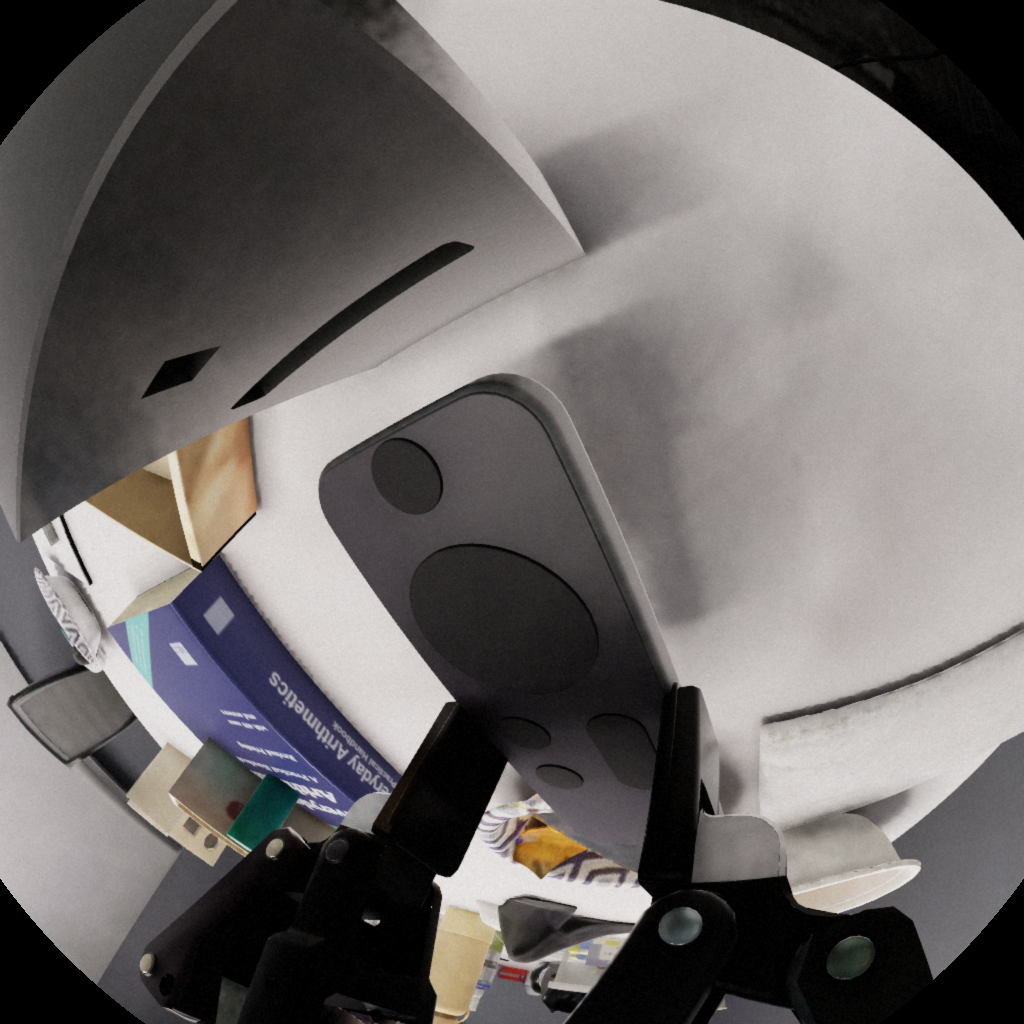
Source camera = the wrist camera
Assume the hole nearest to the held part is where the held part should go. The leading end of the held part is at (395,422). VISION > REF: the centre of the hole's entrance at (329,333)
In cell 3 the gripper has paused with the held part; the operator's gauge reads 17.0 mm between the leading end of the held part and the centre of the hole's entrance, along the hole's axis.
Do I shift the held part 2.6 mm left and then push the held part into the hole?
Not yet. Twist the held part 6 degrees clockwise, as seen from its back end. Then make that move, and slide it straight in.

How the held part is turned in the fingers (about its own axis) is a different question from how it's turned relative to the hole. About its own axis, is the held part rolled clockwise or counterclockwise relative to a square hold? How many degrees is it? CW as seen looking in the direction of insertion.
2 degrees counterclockwise

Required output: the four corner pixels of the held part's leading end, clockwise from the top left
(310,473), (339,455), (486,373), (509,361)

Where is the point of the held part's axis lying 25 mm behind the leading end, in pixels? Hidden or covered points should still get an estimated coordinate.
(473,557)

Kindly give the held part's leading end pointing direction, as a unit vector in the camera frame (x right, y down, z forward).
[-0.45, -0.84, -0.31]

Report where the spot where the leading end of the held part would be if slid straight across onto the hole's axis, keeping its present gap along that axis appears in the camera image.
(380,430)

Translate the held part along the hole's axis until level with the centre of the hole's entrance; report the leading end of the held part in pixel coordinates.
(344,324)
